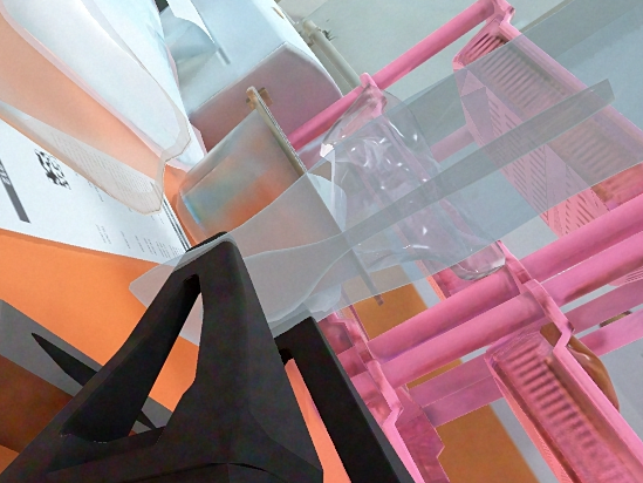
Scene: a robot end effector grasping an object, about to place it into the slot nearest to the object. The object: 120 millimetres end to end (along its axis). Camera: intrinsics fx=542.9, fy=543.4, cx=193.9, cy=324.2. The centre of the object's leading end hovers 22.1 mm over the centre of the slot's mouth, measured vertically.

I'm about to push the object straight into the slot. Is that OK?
No. Swing the object's tail end 11° away from the camera, pivoting on its leading end. Move the object 19 mm towards the camera. Then slide it straight in.
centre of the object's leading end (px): [184, 334]
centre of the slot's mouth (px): [100, 386]
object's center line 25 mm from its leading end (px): [251, 295]
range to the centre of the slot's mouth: 15.4 cm
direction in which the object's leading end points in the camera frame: [-0.75, 0.43, 0.51]
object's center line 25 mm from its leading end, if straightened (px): [255, 291]
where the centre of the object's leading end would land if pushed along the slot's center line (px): [128, 368]
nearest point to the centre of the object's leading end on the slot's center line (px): [163, 348]
